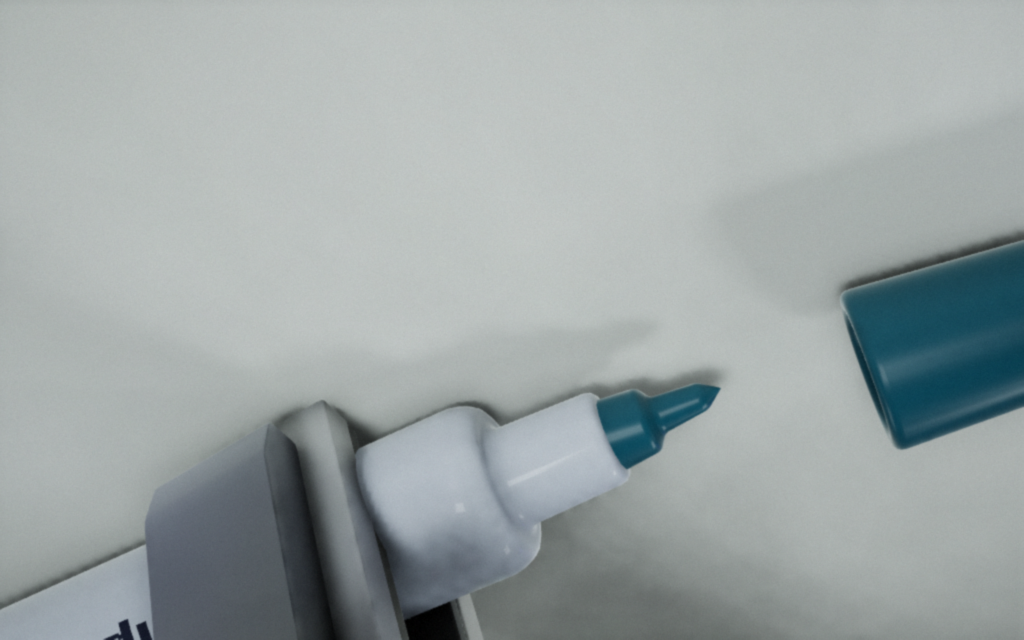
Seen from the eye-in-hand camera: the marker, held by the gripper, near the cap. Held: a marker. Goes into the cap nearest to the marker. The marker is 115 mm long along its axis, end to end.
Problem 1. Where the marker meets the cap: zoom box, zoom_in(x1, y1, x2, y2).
zoom_in(390, 90, 910, 610)
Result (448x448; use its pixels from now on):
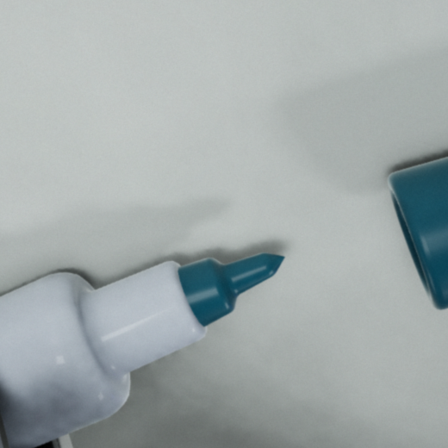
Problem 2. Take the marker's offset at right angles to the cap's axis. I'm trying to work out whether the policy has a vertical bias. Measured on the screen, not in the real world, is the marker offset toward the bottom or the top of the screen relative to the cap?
Top
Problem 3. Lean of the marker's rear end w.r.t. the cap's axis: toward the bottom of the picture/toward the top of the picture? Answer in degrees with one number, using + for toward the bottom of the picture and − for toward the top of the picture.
5.2
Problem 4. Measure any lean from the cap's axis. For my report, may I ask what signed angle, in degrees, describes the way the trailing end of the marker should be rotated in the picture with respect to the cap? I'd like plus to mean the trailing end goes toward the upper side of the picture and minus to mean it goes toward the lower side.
+5.2°
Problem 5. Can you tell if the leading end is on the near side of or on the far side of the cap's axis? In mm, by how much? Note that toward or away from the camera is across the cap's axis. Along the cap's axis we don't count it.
Far side, 2 mm
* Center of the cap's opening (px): (409, 243)
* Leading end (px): (285, 256)
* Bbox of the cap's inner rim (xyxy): [391, 193, 428, 292]
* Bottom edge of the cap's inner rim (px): (427, 293)
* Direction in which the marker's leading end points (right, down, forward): [0.89, -0.41, -0.21]
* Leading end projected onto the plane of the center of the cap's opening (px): (400, 219)
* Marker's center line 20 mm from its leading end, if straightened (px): (126, 308)
